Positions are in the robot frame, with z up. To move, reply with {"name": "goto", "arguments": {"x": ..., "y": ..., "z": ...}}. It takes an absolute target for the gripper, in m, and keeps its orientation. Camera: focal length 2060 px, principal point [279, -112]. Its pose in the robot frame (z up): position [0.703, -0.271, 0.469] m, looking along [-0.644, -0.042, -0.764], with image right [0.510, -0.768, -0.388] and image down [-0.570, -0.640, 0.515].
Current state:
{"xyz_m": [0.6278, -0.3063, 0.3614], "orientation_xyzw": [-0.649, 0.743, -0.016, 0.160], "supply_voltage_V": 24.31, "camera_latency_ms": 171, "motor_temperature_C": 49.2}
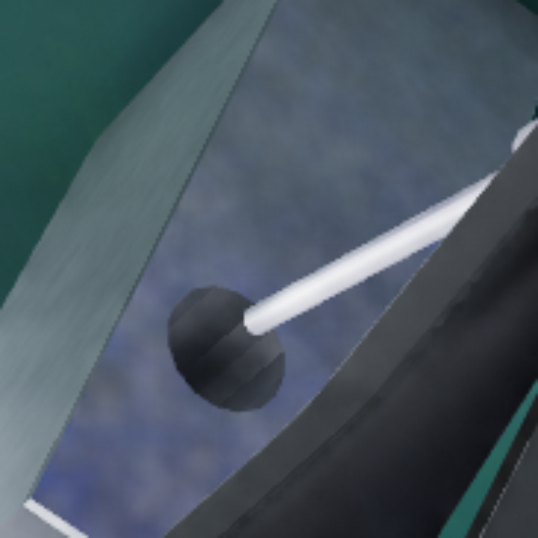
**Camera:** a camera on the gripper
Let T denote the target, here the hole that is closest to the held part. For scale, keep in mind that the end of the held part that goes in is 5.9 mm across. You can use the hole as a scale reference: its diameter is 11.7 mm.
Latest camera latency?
171 ms
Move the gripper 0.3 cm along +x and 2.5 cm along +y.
{"name": "goto", "arguments": {"x": 0.6308, "y": -0.2813, "z": 0.3614}}
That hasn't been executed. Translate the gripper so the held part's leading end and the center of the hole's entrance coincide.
{"name": "goto", "arguments": {"x": 0.6180, "y": -0.3076, "z": 0.3571}}
